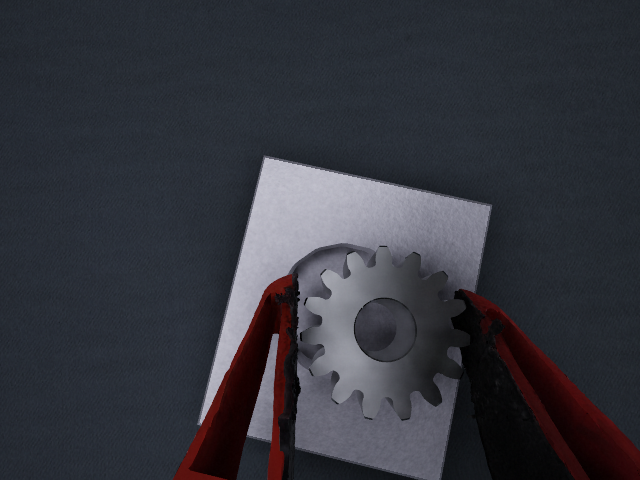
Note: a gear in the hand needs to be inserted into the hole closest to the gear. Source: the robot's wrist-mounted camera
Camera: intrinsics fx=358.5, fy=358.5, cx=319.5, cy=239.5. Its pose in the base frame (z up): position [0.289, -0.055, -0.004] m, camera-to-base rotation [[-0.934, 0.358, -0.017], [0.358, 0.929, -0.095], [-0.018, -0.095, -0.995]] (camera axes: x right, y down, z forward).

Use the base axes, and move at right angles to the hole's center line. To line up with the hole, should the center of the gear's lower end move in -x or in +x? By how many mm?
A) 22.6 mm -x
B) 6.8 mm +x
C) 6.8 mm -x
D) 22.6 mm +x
B

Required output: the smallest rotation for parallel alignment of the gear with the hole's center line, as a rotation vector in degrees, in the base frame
[-6, 2, 0]
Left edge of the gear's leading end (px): (305, 326)
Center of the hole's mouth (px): (343, 310)
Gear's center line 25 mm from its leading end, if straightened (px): (385, 341)
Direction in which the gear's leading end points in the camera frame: [0.02, 0.21, 0.98]
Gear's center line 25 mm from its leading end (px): (384, 329)

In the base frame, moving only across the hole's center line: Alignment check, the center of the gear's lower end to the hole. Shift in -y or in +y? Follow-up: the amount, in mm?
-y, 7.3 mm
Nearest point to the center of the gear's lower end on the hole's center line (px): (344, 312)
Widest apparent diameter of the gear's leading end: 138 px
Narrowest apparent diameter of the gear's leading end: 132 px

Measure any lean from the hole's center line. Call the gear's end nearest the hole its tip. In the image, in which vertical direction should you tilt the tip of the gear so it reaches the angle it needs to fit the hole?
Up

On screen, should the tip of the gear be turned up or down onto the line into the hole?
up

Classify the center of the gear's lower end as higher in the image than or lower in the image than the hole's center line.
Lower

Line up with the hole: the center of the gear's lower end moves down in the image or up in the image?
Up

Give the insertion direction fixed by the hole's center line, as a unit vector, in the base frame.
[0.00, 0.00, -1.00]
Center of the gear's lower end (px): (372, 326)

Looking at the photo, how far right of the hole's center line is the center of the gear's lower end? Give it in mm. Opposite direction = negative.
9.0

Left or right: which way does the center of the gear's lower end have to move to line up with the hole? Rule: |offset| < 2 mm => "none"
Left
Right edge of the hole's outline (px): (411, 310)
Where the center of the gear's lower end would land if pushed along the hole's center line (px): (370, 324)
